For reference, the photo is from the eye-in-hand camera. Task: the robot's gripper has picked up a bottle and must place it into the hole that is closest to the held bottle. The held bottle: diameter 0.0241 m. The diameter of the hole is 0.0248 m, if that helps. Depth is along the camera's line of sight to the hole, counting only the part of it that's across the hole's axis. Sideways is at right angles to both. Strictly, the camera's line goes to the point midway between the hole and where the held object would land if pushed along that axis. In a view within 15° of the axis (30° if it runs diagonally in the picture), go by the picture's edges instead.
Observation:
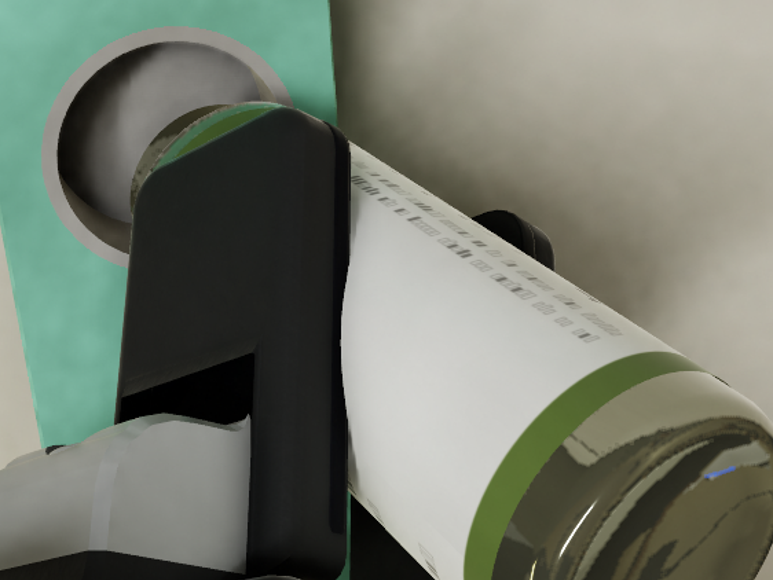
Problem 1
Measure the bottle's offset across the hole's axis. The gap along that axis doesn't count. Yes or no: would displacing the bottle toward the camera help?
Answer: Yes
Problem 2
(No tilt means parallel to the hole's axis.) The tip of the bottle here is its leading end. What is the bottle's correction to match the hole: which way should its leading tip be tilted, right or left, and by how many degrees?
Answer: Right, 11.1 degrees
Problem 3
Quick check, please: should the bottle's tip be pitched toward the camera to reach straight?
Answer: No
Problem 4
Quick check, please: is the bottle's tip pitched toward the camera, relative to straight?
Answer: Yes
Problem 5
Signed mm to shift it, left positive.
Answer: 1.5 mm
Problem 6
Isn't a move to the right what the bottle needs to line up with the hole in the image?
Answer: No
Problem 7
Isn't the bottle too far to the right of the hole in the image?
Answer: Yes
